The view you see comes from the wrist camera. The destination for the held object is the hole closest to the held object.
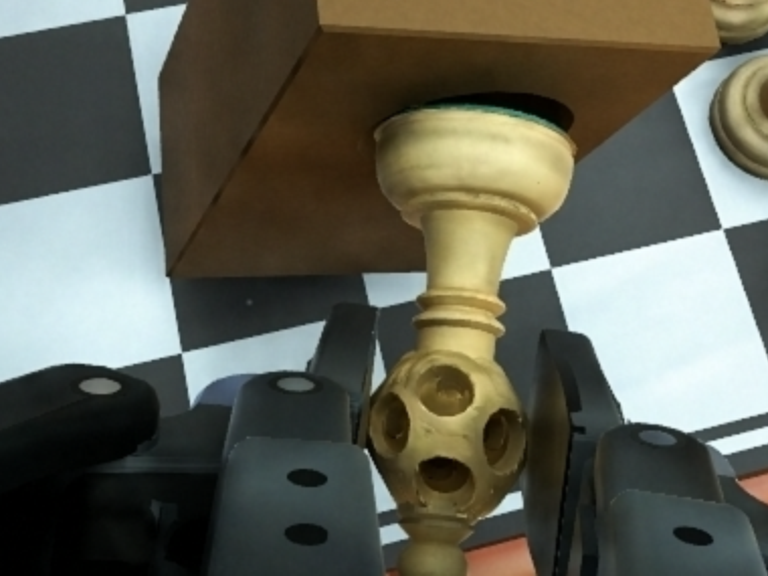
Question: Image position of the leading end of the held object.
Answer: [476, 138]
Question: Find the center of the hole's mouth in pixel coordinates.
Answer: [467, 136]
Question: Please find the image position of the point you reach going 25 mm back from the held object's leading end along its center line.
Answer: [461, 308]
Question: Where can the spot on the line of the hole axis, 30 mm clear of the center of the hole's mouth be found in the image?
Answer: [494, 329]
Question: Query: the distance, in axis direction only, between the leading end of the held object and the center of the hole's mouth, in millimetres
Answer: 3.8
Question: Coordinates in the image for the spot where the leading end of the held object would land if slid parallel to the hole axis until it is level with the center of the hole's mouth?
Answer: [472, 114]
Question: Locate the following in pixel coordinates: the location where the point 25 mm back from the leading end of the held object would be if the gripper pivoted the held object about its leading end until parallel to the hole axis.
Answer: [500, 306]
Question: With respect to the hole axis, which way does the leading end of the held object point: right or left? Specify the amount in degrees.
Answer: 13° right
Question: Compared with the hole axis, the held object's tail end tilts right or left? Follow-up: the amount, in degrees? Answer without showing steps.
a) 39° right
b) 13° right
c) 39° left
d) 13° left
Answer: d
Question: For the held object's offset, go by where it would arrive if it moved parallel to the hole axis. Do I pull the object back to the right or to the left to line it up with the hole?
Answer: left
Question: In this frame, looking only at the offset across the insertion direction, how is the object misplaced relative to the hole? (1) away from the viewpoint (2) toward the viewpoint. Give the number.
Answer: 2
